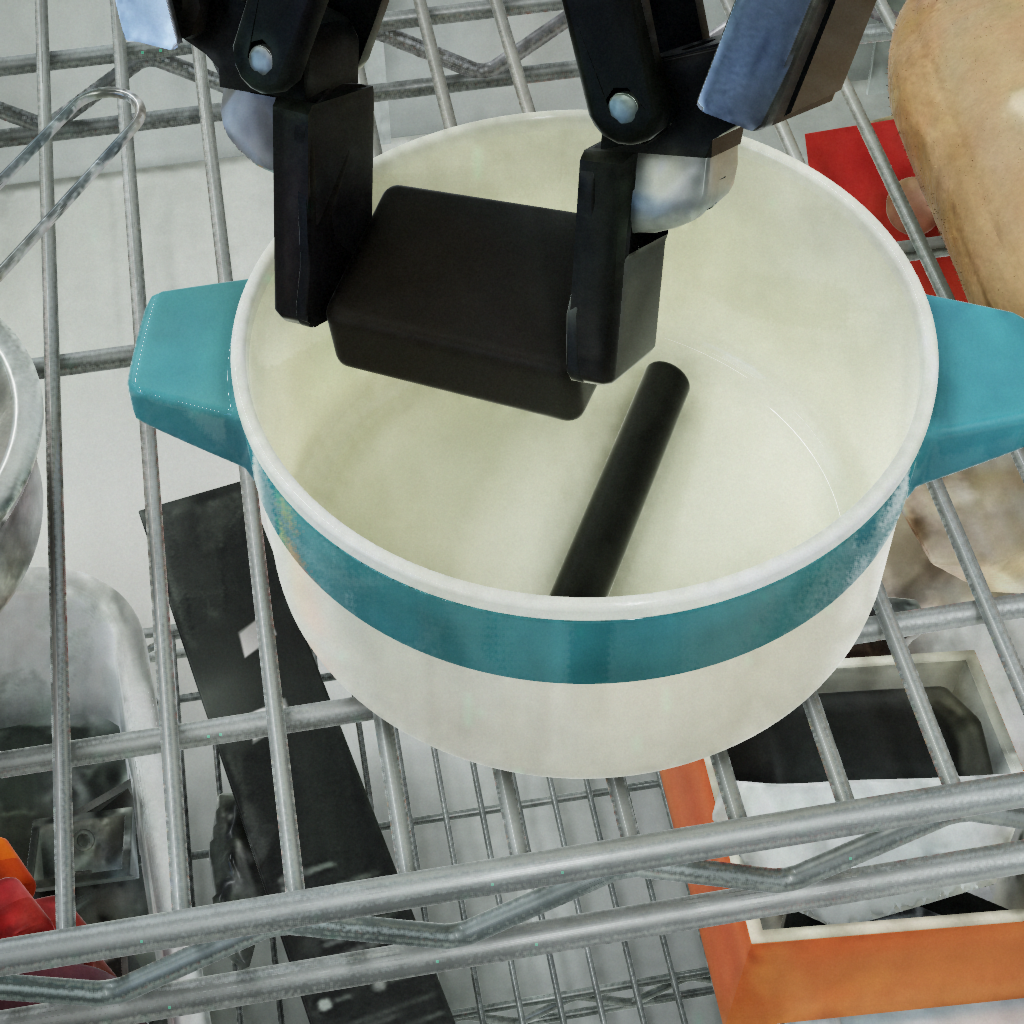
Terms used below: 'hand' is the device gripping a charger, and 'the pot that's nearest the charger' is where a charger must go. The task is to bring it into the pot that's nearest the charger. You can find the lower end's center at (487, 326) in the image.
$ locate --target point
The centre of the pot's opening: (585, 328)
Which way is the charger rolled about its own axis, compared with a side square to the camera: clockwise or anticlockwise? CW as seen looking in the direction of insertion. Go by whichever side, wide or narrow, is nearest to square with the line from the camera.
clockwise
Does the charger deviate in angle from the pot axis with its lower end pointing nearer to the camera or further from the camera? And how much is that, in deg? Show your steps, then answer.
If it were straight, the charger would be seen about 46° from end-on
It's seen about 45° from end-on
Its tail end leans 46 - 45 = 1° nearer to the camera, so its lower end points further from the camera
Answer: further, 1°
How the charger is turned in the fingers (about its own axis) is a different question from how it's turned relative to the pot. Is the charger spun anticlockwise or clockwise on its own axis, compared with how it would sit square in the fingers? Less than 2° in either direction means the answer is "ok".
ok
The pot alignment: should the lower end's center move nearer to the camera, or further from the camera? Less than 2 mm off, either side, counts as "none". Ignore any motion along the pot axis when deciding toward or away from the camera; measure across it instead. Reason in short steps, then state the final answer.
Lower end at (487, 326), pot at (585, 328)
Gap along the axis ≈ 4.5 mm
Pushed straight in, it lands at (488, 344)
Its miss has a component of 15.7 px nearer to the camera
Scale that way ≈ 3.98 px/mm
Offset = 15.7 / 3.98 = 3.9 mm
Answer: further
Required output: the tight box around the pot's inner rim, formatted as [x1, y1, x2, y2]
[245, 117, 924, 593]
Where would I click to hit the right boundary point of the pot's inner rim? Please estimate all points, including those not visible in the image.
(925, 326)
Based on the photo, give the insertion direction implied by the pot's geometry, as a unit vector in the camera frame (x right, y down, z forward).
[0.01, 0.65, 0.76]
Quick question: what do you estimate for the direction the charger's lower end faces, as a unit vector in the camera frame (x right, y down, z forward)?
[0.10, 0.63, 0.77]
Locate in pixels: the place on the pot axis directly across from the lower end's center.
(585, 309)
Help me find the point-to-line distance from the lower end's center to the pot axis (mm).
17.5 mm
